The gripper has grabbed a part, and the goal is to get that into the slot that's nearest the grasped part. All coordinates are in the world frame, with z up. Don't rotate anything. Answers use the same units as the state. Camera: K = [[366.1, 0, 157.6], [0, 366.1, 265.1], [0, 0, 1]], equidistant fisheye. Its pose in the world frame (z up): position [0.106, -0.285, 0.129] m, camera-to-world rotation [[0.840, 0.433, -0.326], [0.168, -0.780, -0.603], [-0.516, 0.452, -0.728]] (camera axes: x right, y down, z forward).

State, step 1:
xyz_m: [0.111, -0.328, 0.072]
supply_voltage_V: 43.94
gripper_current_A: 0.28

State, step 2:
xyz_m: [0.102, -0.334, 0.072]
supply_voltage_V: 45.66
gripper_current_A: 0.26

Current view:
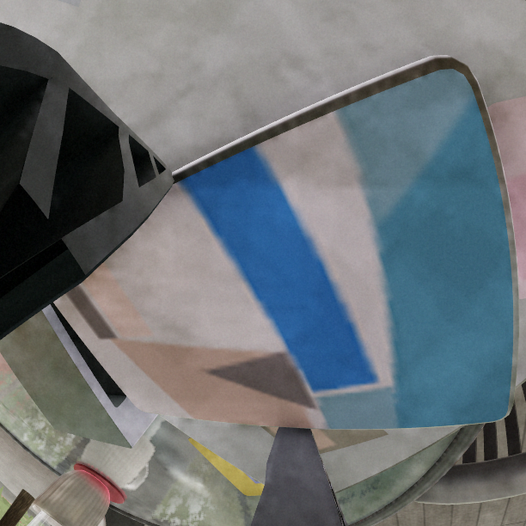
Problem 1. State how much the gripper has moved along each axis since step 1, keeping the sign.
[-0.009, -0.006, 0.000]
